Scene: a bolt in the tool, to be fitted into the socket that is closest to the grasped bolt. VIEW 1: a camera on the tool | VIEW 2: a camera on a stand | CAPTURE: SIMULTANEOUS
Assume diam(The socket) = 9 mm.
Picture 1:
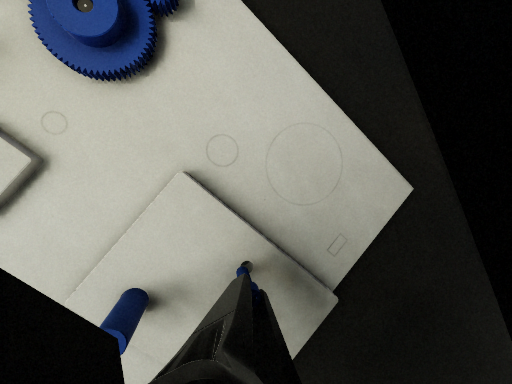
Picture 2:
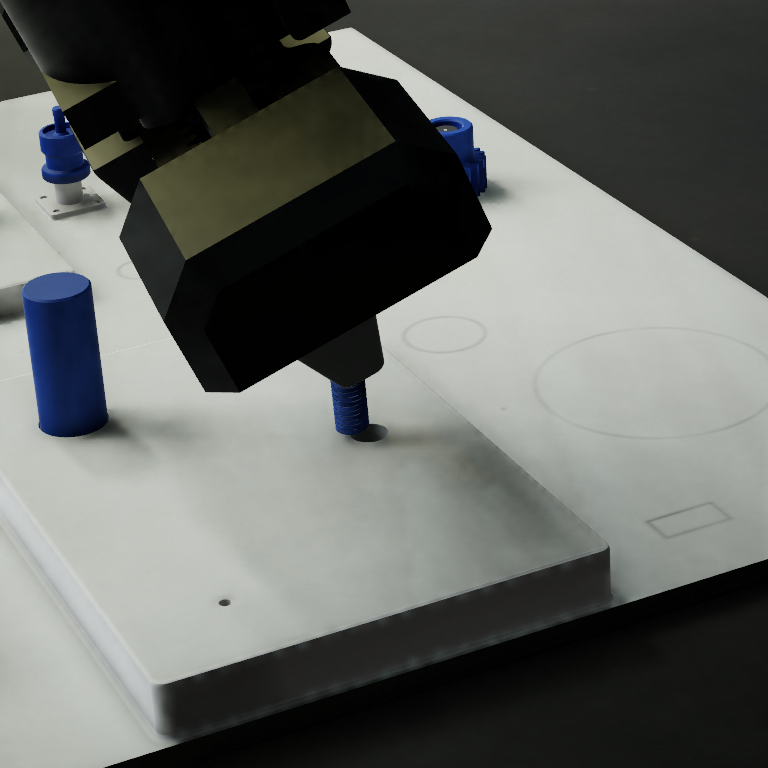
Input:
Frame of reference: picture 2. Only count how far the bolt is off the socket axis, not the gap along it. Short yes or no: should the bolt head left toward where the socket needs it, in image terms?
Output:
No

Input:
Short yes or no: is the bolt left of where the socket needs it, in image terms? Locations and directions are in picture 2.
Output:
Yes

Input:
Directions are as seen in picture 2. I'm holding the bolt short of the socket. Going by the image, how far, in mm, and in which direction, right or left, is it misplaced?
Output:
3.9 mm, left

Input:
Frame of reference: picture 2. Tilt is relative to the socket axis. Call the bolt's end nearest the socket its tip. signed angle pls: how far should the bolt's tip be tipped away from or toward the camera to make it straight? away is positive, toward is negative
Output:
-6.3°
